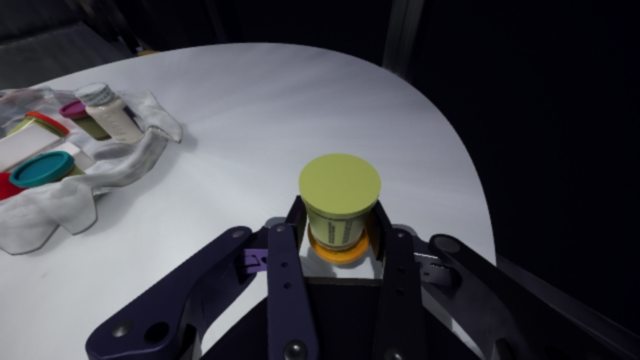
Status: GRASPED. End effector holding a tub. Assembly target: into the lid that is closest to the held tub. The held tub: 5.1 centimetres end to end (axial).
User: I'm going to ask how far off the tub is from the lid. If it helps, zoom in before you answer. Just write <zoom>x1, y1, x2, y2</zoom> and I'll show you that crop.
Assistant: <zoom>270, 140, 420, 290</zoom>
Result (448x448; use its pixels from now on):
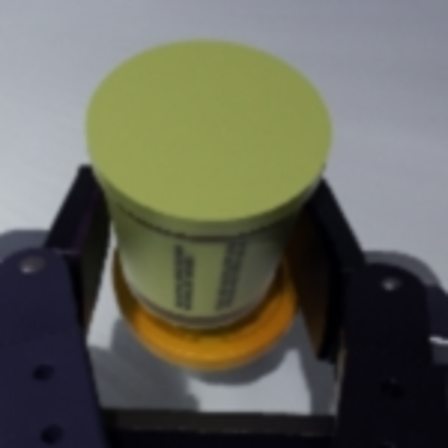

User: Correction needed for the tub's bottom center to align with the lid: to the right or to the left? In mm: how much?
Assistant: 2.5 mm right

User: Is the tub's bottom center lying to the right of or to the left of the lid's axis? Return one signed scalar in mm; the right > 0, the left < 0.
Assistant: -2.5

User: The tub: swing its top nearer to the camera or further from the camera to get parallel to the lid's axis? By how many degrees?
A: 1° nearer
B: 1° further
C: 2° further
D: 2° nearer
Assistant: D

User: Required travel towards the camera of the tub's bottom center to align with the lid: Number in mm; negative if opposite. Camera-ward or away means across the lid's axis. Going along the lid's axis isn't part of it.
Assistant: -3.2
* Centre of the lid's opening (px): [206, 263]
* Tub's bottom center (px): [197, 258]
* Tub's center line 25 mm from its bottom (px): [200, 199]
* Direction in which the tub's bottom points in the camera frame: [0.03, 0.68, 0.73]
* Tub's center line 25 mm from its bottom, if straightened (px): [198, 203]
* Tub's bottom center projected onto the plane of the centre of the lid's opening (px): [196, 273]
